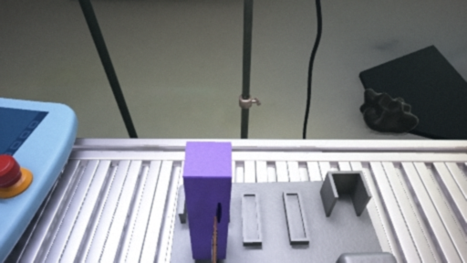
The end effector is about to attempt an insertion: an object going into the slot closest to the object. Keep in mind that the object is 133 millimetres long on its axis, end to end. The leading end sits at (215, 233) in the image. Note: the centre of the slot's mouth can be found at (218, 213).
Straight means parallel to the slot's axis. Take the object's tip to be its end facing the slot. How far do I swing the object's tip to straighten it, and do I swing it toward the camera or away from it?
21°, toward the camera

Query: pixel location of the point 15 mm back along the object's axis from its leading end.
(214, 249)

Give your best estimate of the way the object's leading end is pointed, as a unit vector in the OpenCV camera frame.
[-0.04, -0.43, 0.90]

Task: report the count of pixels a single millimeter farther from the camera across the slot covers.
0.7

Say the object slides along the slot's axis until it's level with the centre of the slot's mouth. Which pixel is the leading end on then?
(215, 211)
